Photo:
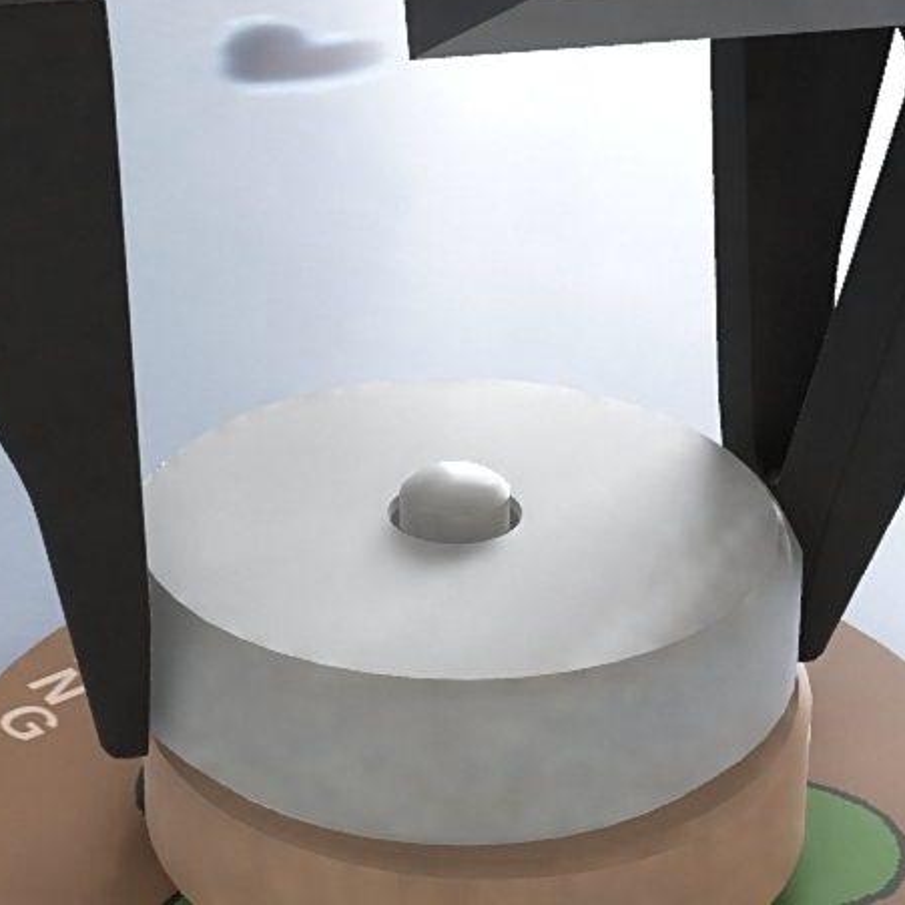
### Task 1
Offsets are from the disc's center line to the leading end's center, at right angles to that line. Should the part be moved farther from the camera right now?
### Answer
Yes
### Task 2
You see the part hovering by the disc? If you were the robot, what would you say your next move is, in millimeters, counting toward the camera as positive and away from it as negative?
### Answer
-1.9 mm
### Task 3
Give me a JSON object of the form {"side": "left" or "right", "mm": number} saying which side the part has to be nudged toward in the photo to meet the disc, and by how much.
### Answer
{"side": "right", "mm": 1.6}
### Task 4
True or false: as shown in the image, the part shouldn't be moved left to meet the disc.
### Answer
True
